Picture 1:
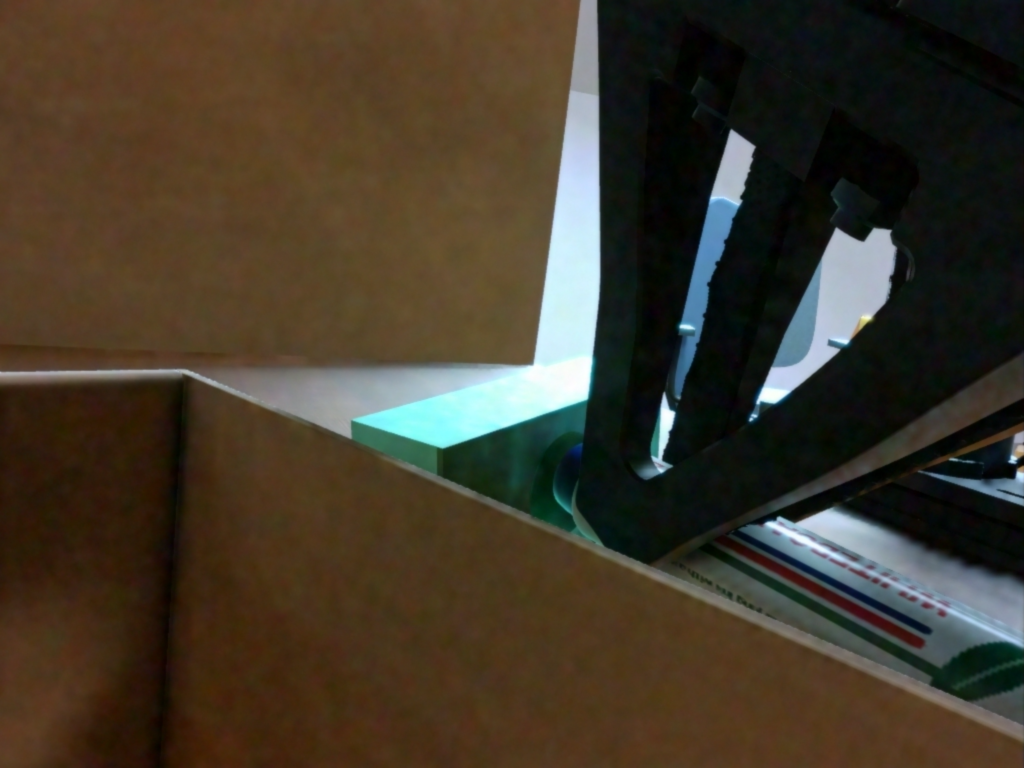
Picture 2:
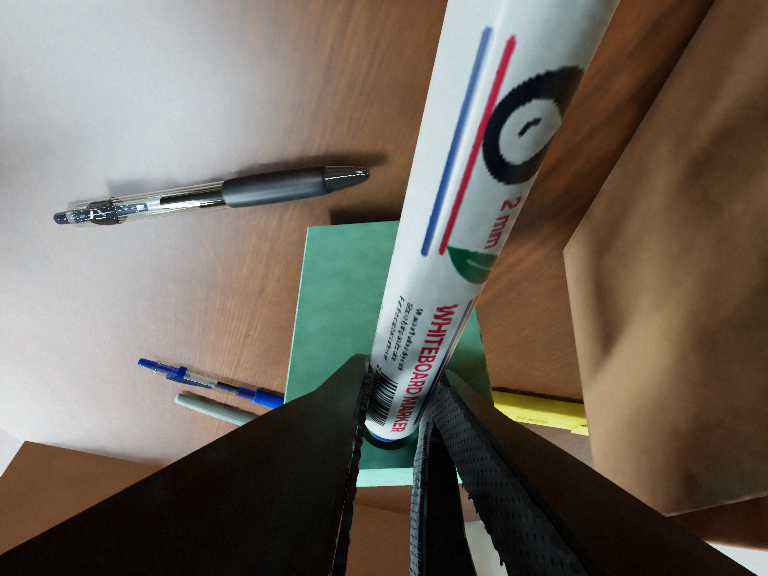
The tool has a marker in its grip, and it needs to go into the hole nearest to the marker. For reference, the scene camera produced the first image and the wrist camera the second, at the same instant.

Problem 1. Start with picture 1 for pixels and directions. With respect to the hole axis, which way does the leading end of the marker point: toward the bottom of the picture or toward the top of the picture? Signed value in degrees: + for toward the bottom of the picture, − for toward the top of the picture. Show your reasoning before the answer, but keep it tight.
Leading end at [576, 473]
50 mm back along its center line: [844, 619]
If it were straight, that would be at [886, 564]
The difference has a component of 63.2 px toward the bottom of the picture
At about 7.99 px/mm, that's 63.2 / 7.99 = 7.9 mm
Its tail end leans asin(7.9 / 50) = 9° that way, so its leading end points toward the top of the picture
So: -9

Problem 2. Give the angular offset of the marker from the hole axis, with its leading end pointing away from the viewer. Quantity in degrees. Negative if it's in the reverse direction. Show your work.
If it were straight, the marker would be seen about 57° from end-on
It's seen about 48° from end-on
Its tail end leans 57 - 48 = 9° toward the viewer, so its leading end points away from the viewer
So: 9
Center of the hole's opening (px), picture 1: [565, 485]
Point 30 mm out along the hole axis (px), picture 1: [728, 536]
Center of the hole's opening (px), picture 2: [390, 415]
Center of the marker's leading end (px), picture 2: [386, 421]
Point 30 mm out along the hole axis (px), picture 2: [381, 368]
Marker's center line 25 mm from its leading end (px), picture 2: [401, 377]
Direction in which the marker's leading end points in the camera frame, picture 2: [-0.14, 0.65, 0.74]
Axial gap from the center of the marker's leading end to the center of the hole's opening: 1.5 mm
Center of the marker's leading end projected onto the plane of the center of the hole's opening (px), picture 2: [386, 423]
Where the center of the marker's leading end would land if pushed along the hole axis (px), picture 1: [569, 471]
